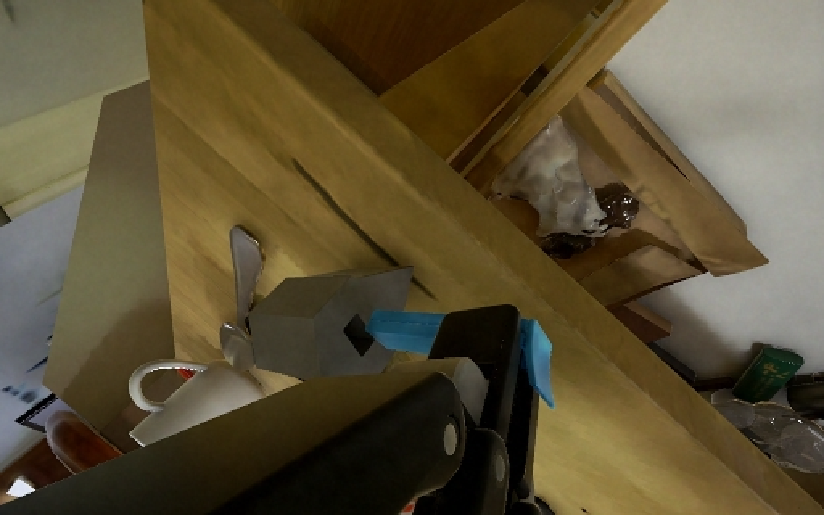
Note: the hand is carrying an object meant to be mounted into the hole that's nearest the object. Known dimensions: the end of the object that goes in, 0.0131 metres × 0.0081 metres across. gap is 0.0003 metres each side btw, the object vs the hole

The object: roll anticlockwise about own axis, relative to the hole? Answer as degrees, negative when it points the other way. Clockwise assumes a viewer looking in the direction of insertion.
+14
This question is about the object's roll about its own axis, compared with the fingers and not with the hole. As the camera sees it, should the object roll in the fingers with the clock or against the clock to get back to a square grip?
with the clock
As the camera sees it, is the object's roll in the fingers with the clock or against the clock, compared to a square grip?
against the clock
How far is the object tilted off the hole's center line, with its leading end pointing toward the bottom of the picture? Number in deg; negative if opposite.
-1
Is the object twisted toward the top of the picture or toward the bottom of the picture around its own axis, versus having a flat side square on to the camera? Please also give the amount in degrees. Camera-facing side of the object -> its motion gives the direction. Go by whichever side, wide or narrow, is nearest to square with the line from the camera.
up, 27 deg
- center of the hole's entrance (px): (359, 335)
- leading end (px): (380, 329)
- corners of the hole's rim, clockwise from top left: (357, 312), (375, 339), (361, 357), (342, 330)
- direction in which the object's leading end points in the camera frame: [-0.76, 0.04, 0.65]
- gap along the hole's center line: 10.3 mm
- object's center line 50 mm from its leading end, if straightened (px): (516, 341)
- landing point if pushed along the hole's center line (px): (360, 327)
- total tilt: 1 deg
